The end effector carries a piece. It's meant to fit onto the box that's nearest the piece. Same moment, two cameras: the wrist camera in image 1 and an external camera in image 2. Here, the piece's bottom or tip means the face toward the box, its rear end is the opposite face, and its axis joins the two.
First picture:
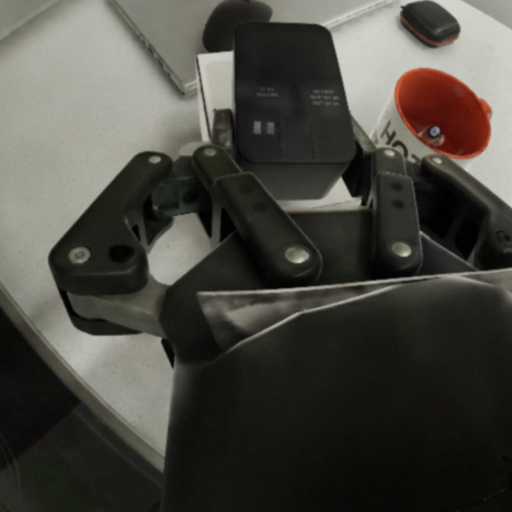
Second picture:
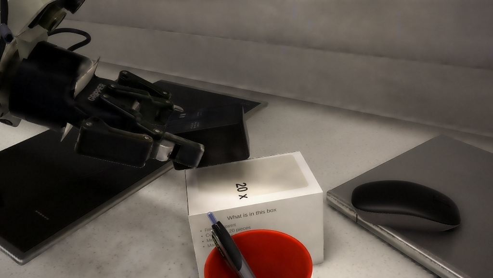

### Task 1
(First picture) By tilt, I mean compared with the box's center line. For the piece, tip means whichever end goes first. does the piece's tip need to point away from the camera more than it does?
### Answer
no

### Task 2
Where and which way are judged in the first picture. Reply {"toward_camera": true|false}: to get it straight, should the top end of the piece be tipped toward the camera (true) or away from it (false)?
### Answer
{"toward_camera": false}

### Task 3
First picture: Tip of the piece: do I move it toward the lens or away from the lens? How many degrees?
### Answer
Toward the lens, 5°

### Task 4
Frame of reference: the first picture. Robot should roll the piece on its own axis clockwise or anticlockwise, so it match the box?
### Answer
anticlockwise

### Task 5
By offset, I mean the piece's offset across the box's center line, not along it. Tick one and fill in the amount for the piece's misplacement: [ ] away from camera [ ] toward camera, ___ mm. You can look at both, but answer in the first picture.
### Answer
Toward camera, 33.8 mm

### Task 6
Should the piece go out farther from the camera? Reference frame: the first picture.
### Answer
Yes

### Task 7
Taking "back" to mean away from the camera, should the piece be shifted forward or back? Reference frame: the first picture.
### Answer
back
